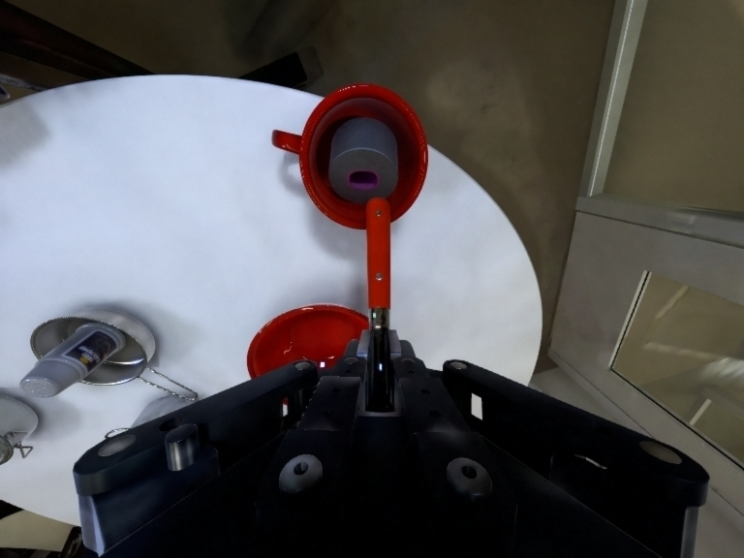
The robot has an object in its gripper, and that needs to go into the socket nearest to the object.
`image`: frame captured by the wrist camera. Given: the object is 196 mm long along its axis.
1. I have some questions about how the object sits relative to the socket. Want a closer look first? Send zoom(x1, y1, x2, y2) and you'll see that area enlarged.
zoom(290, 120, 440, 270)
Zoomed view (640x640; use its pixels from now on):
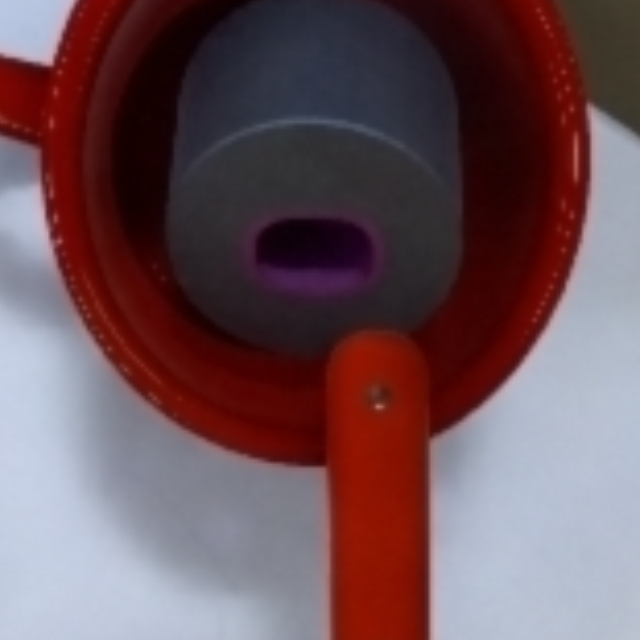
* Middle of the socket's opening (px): (314, 256)
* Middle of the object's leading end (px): (376, 339)
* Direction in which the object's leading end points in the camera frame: [0.00, -0.91, 0.42]
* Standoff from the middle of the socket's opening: 11.9 mm
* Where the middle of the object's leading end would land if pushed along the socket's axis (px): (376, 289)

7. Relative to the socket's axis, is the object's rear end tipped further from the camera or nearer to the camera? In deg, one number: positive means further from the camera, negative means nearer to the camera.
0

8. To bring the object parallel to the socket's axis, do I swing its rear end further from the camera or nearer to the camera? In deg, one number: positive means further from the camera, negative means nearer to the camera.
0

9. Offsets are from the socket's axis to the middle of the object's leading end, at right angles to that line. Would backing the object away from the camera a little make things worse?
Yes

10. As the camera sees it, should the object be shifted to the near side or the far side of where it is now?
the near side

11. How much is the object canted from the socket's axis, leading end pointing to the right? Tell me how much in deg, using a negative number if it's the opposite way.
-1

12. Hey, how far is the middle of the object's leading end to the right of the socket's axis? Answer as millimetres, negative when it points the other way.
11.3

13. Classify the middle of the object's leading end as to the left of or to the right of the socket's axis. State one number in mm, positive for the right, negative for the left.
11.3
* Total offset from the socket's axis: 13.6 mm
